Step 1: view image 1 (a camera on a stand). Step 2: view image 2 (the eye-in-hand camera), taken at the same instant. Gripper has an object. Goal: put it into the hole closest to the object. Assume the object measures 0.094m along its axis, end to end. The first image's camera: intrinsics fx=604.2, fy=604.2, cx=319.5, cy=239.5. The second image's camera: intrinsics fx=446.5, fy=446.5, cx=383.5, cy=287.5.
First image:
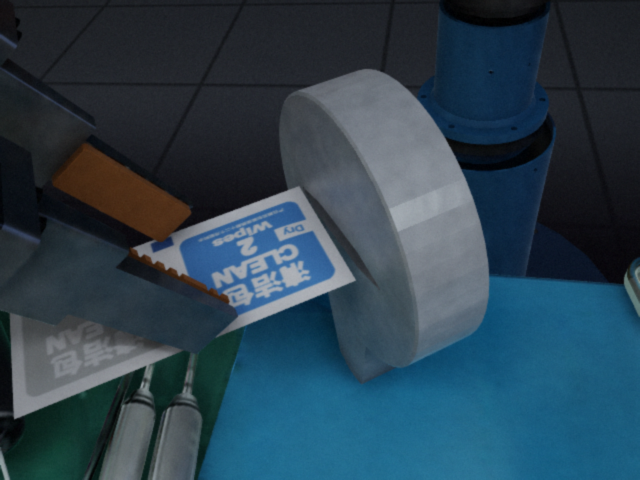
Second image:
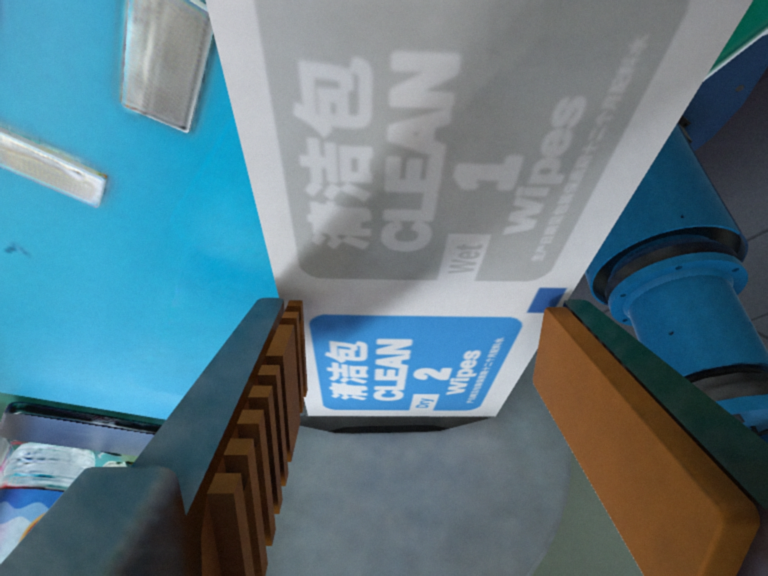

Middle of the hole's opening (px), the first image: (338, 234)
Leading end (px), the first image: (325, 229)
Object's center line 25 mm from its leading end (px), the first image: (247, 259)
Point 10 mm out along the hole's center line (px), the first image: (308, 246)
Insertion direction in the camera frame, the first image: [0.89, -0.37, 0.26]
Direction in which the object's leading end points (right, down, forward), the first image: [0.92, -0.36, 0.17]
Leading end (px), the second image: (402, 415)
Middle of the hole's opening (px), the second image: (387, 418)
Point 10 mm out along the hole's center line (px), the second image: (386, 404)
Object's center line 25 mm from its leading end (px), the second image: (411, 366)
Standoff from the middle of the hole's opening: 2.5 mm
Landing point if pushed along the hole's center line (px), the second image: (402, 418)
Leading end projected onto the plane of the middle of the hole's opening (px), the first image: (332, 226)
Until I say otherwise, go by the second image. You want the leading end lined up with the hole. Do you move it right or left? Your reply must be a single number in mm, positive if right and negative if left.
-3.7
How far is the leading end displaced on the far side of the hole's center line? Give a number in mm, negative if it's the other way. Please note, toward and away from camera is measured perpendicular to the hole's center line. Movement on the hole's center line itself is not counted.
-0.1
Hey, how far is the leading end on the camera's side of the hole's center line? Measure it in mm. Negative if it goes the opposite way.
+0.1
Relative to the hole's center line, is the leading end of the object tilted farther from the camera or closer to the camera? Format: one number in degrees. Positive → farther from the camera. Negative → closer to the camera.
-3.1
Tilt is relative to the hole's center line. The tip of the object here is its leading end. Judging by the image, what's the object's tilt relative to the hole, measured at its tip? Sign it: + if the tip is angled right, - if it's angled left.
-4.2°
